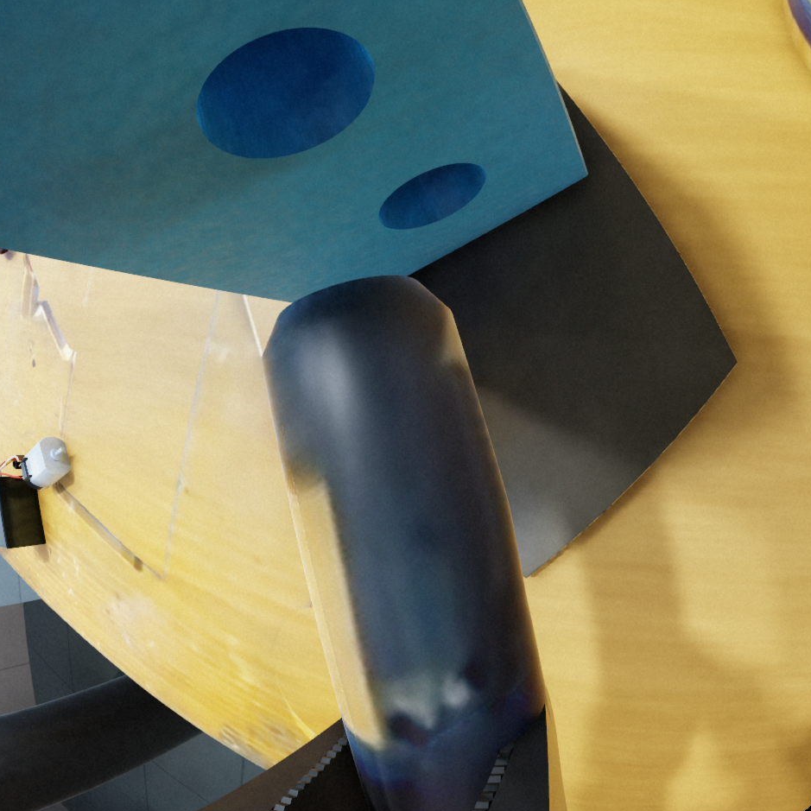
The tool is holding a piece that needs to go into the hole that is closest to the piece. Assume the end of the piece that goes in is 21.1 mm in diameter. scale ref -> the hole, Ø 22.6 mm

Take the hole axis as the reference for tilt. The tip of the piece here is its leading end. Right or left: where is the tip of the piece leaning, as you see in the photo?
right
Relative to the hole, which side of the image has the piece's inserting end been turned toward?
Right
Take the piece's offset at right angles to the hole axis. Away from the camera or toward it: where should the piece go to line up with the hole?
Toward it
